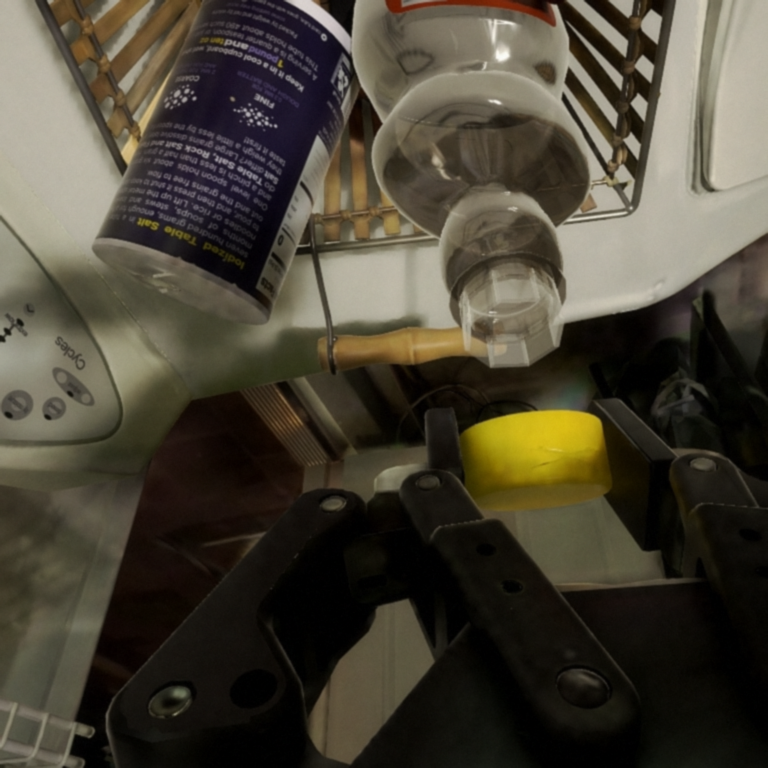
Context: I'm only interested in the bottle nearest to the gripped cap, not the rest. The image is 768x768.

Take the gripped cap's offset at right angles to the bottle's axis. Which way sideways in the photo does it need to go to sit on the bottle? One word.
right
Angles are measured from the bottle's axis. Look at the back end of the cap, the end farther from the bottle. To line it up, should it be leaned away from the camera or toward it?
Toward it
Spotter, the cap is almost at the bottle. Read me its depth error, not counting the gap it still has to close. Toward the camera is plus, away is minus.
+2 mm
